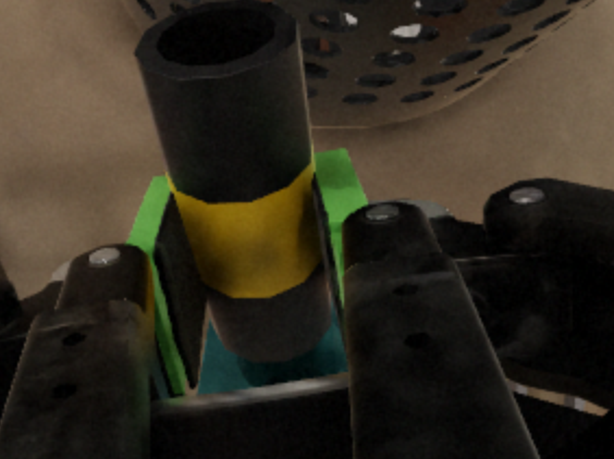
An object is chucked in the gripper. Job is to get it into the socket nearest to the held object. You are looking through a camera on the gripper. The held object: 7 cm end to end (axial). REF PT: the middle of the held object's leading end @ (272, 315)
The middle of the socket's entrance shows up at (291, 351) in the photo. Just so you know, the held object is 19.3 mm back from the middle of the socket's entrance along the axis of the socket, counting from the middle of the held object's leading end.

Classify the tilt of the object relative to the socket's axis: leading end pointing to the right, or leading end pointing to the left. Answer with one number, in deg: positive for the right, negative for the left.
1.5
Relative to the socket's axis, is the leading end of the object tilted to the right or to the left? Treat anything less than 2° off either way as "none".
none
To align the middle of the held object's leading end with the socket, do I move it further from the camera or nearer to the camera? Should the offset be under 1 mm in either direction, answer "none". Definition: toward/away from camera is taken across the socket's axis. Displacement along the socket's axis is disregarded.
Further
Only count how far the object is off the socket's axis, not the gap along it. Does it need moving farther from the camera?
Yes.
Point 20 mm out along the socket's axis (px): (283, 300)
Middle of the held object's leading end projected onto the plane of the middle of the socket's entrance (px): (281, 363)
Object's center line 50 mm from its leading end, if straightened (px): (242, 133)
